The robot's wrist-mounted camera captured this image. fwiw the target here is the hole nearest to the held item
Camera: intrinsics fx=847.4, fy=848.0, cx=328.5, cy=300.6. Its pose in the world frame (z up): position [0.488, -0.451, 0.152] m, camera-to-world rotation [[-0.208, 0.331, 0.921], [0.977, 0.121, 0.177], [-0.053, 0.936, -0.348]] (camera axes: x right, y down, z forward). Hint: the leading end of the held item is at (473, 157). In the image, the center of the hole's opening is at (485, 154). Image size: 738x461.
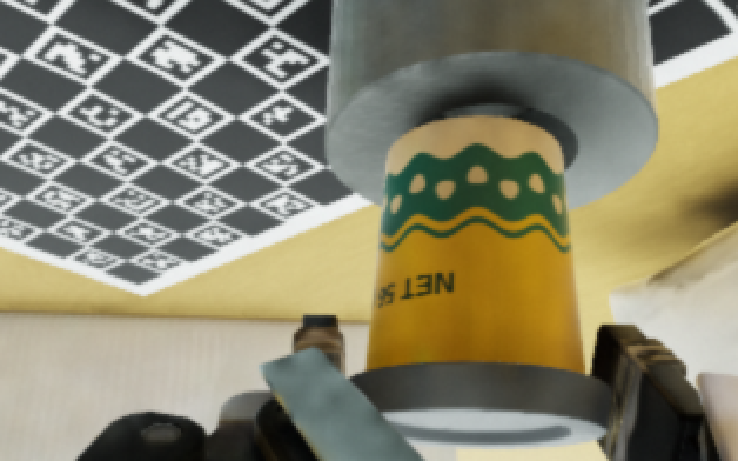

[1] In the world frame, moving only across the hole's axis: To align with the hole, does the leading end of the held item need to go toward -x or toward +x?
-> +x

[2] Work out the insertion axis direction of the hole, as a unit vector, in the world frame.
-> [0.00, 0.00, -1.00]

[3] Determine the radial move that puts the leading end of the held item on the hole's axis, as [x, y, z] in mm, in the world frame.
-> [7.9, 6.0, 0.0]

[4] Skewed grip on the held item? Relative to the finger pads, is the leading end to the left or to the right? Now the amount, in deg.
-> 1.8° right

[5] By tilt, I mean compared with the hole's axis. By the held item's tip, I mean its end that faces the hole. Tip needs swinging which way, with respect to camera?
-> Away from the camera.

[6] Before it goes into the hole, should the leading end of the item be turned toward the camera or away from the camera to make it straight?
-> away

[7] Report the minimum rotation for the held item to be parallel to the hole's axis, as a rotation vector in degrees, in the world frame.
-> [1, -3, 0]

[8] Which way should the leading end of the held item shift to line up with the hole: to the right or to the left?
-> Right

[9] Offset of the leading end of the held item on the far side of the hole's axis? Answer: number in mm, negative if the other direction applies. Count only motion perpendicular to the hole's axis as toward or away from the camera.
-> -10

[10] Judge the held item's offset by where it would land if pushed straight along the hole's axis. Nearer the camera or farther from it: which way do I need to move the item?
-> Farther from it.

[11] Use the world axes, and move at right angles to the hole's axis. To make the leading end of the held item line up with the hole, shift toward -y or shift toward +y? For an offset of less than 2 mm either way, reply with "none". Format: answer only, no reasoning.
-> +y

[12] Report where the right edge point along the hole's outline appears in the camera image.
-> (578, 151)

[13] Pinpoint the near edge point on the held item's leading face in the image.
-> (471, 114)

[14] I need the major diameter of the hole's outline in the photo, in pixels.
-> 182

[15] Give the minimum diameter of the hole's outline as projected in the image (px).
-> 91

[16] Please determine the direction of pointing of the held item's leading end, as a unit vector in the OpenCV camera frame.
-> [0.05, -0.96, 0.29]

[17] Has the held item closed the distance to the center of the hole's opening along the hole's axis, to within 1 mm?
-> No

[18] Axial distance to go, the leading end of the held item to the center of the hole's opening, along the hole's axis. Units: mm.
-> 6 mm

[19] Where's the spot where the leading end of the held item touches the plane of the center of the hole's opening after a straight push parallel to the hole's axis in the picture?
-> (472, 132)

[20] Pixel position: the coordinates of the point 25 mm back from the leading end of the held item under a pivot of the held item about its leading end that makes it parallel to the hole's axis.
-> (473, 269)

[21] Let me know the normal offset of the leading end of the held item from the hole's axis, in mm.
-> 10
